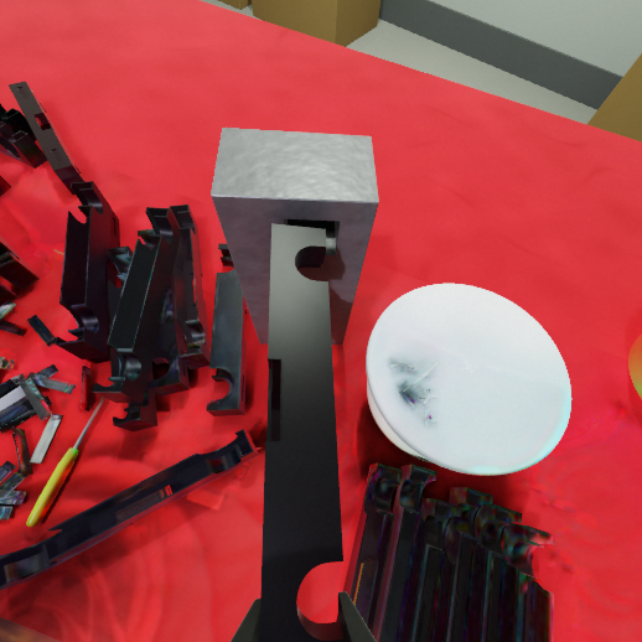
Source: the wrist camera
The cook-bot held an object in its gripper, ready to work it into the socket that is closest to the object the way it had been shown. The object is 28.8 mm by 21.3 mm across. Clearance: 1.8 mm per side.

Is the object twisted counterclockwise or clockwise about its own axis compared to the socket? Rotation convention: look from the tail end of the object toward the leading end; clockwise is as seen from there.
clockwise
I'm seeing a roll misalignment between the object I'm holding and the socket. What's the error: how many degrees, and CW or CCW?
5° CW
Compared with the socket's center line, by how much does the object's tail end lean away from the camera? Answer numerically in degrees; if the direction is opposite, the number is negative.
1
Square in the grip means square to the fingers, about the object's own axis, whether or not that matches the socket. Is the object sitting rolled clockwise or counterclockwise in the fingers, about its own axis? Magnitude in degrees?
clockwise, 5°
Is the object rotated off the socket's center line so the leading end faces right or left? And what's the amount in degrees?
left, 1°
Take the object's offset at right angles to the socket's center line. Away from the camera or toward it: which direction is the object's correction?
Away from the camera.
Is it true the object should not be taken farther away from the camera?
No
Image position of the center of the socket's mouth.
(311, 238)
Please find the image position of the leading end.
(297, 242)
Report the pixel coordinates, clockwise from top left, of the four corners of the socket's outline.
(283, 218), (340, 221), (335, 255), (286, 253)
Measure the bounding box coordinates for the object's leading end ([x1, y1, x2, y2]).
[271, 223, 325, 258]
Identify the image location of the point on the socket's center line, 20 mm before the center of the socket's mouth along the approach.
(311, 264)
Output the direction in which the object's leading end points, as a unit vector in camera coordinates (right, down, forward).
[-0.04, -0.94, 0.33]
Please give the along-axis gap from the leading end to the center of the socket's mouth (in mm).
11.4 mm
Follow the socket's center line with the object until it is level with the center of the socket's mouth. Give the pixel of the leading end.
(298, 227)
